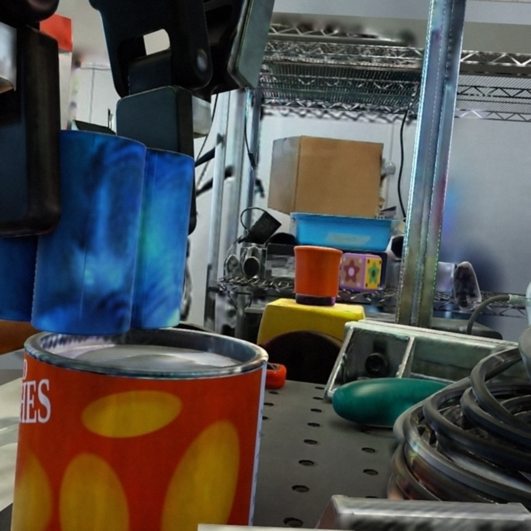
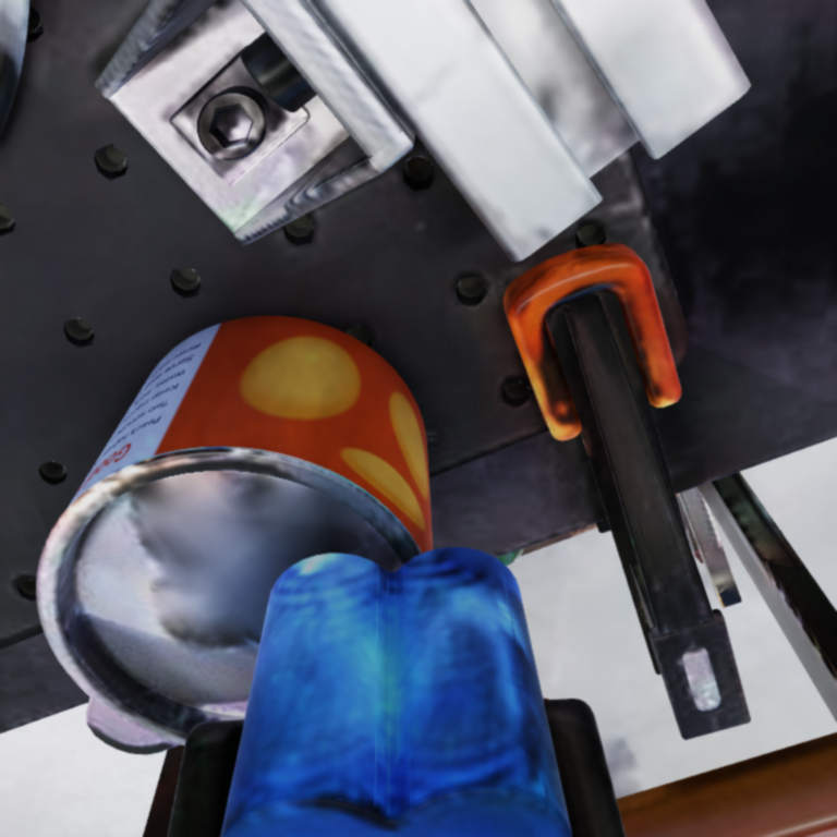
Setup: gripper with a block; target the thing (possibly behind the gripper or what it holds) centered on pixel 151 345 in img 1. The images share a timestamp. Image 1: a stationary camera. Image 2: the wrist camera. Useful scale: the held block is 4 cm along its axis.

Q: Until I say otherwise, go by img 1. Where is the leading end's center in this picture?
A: [85, 318]

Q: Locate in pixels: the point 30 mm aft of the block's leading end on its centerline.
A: [96, 189]

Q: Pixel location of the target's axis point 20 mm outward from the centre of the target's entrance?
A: [156, 273]

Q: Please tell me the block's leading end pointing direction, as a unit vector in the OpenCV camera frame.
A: [-0.10, 0.99, 0.05]

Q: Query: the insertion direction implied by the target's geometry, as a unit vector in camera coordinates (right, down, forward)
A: [-0.08, 1.00, 0.04]

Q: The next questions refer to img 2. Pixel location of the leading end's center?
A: [398, 646]

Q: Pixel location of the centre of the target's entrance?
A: [239, 620]

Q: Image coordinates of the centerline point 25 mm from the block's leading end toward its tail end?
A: [399, 789]

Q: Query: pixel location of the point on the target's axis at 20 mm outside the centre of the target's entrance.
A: [217, 719]

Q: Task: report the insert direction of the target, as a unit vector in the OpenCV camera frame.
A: [-0.03, -0.49, 0.87]

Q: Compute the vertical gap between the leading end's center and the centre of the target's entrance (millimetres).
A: 9.8 mm

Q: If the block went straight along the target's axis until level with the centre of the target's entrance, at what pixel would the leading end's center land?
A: [397, 602]

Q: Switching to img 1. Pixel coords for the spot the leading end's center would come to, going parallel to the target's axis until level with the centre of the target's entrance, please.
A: [82, 359]

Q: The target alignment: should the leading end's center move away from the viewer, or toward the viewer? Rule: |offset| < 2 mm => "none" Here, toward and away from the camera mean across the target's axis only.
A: away

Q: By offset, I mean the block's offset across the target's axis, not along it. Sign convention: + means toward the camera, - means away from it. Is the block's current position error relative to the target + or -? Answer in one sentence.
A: The error is +.

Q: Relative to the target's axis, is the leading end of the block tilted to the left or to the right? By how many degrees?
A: left, 1°

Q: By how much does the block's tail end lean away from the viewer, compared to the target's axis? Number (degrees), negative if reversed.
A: -1

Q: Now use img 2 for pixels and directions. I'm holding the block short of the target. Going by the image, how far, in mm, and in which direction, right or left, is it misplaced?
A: 25.1 mm, right

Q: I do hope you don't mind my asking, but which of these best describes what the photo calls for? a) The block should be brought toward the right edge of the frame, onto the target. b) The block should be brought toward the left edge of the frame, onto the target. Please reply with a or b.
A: b
